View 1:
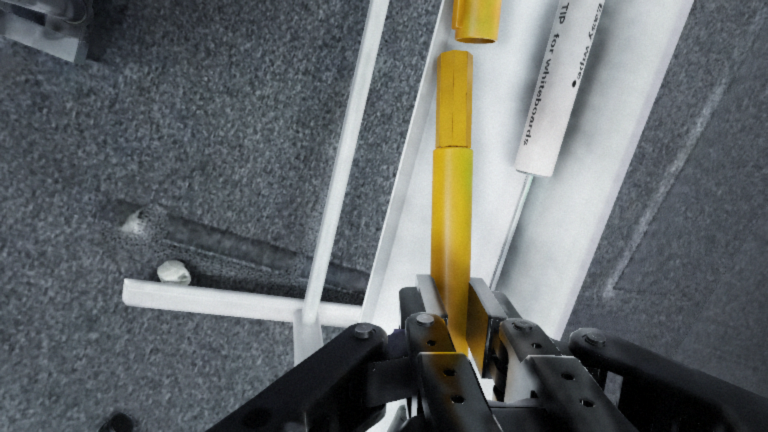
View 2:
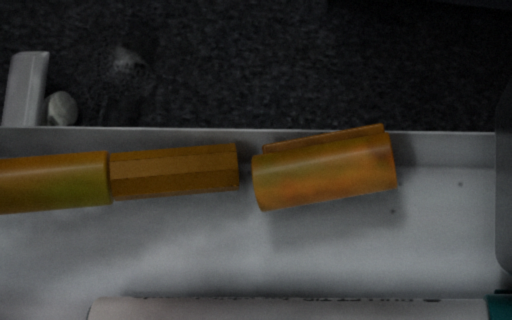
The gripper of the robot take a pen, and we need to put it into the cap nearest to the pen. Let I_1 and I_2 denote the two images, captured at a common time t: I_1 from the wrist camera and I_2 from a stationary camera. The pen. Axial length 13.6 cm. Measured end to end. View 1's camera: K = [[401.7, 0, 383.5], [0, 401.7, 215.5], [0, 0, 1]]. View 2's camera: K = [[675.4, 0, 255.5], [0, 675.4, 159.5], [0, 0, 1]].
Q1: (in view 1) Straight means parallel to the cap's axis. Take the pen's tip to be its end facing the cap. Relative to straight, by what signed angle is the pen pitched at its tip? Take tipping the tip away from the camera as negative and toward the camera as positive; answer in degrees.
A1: -15°
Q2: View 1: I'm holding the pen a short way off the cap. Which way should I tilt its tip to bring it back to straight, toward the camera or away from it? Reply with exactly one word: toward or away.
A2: toward
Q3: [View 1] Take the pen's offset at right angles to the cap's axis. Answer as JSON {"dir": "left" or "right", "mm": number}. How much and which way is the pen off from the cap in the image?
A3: {"dir": "left", "mm": 7.2}
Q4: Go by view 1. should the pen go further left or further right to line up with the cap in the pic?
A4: further right
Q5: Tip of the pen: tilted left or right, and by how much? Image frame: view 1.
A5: Left by 5°
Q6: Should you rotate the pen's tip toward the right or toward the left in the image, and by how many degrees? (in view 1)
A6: Toward the right, 5°
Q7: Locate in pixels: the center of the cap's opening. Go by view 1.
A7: (475, 40)
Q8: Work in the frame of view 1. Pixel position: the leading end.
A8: (455, 56)
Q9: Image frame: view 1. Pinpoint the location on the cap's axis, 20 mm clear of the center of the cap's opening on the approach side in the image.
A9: (469, 95)
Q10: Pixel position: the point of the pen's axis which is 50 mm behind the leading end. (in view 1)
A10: (452, 185)
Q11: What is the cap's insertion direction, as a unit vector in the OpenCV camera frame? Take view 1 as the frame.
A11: [0.06, -0.96, -0.28]
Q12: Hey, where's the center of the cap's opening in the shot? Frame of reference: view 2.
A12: (257, 184)
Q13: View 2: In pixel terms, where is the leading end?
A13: (236, 166)
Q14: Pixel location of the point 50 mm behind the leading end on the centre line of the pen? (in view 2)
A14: (61, 181)
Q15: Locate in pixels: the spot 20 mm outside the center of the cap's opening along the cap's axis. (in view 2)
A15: (190, 195)
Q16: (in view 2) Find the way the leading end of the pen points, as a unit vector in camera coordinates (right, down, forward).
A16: [0.99, -0.08, 0.09]
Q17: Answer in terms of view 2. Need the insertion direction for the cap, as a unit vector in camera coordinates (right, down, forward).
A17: [0.97, -0.17, -0.16]
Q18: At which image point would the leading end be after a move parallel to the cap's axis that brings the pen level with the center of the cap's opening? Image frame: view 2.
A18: (256, 163)
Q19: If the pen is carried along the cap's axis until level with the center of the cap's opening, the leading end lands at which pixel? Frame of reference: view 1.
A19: (456, 40)
